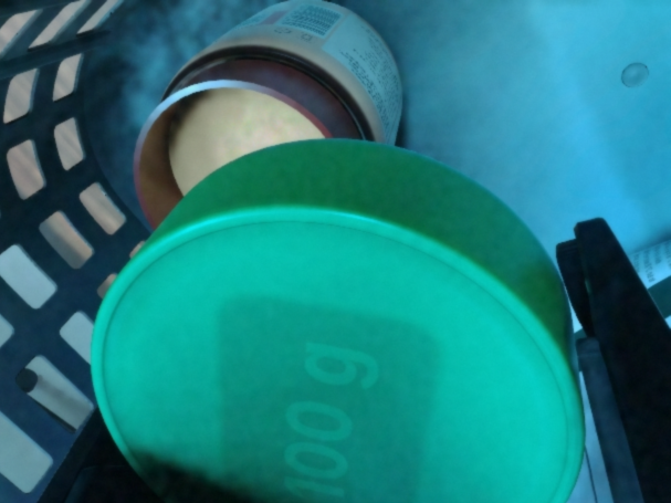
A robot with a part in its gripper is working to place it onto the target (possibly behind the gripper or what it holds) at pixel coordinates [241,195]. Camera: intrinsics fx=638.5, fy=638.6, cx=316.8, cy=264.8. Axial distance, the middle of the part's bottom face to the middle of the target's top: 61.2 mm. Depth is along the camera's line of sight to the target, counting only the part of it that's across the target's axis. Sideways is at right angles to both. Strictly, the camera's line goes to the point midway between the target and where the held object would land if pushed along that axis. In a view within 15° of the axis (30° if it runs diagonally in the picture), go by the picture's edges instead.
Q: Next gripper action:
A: Shift the part 31 mm left and 23 mm to the far side. Then push it straight on.

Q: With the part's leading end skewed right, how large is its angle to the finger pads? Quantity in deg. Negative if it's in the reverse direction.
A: 0

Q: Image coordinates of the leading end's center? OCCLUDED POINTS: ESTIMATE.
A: x=346, y=341

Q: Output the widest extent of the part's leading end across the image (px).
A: 432 px

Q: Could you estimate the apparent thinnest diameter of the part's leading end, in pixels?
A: 342 px

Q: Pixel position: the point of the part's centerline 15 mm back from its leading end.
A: x=326, y=406

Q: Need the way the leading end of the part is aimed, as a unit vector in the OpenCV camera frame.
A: [0.22, -0.50, 0.83]

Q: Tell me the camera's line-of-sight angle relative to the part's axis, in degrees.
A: 39°

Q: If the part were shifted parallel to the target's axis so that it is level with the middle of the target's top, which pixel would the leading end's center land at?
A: x=391, y=178

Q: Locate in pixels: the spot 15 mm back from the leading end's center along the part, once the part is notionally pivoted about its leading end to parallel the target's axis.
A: x=327, y=409

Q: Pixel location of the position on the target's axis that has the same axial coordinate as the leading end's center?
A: x=134, y=349
